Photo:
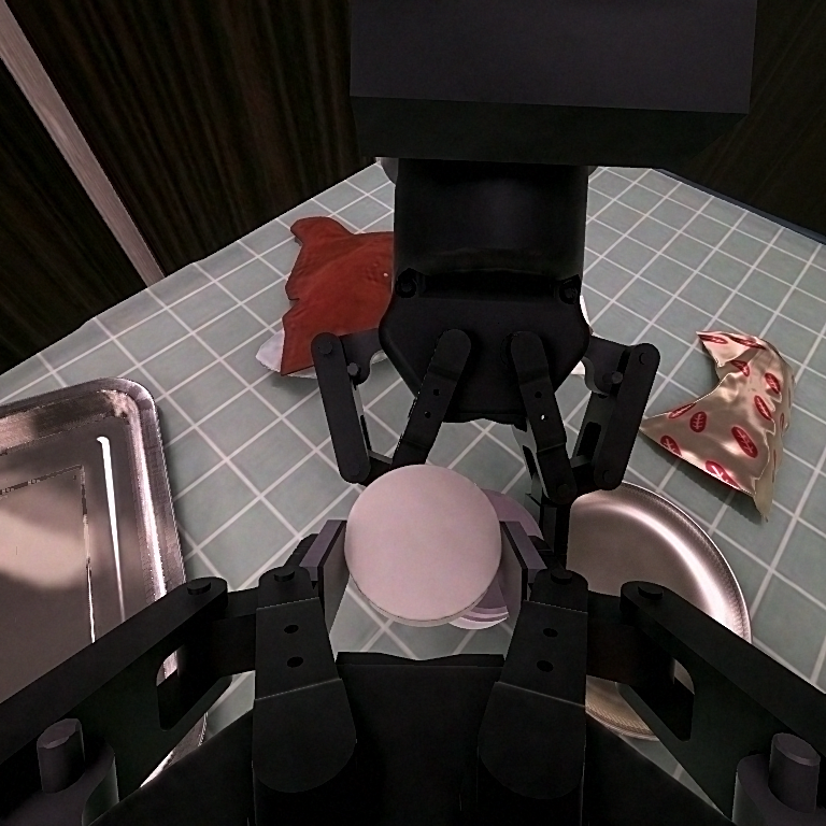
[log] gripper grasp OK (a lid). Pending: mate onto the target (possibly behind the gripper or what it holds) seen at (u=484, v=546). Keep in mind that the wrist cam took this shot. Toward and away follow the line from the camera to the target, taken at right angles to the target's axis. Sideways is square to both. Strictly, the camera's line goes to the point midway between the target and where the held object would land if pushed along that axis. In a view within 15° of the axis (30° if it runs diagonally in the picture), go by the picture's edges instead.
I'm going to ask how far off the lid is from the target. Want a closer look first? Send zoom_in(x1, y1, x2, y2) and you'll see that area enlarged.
zoom_in(240, 350, 650, 760)
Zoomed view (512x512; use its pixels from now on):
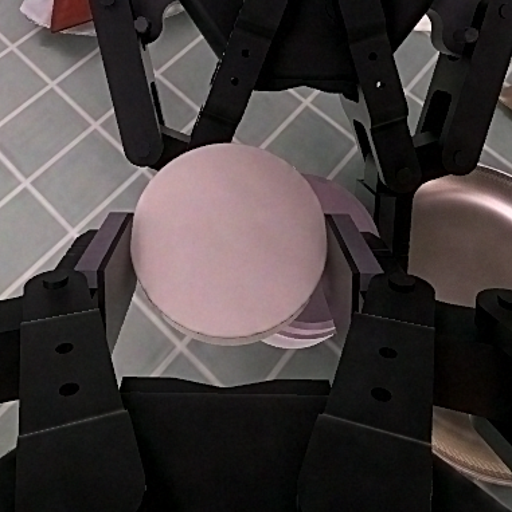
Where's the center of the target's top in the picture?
[305, 245]
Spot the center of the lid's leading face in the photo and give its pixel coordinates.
[228, 243]
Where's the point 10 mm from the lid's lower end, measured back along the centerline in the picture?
[228, 231]
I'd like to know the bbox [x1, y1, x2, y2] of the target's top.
[228, 172, 382, 329]
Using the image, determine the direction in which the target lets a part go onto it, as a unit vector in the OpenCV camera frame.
[-0.04, 0.52, 0.85]
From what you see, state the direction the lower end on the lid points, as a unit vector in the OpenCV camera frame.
[0.03, 0.57, 0.82]
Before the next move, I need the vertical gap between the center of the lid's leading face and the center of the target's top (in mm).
4.3
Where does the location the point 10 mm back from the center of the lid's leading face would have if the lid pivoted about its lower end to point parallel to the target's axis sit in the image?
[230, 233]
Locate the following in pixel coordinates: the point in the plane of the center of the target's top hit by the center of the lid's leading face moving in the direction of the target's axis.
[227, 247]
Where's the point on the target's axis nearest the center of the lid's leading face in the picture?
[308, 241]
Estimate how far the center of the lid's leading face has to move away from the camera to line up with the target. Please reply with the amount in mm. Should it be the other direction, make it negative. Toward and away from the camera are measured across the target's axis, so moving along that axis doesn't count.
11.0
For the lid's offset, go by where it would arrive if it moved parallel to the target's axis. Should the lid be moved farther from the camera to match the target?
Yes
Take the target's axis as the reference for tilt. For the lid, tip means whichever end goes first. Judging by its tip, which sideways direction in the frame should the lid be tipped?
Left
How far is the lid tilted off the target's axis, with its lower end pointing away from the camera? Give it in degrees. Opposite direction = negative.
-1.5
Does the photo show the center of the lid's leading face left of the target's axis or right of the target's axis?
left
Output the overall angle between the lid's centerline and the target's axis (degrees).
5.2
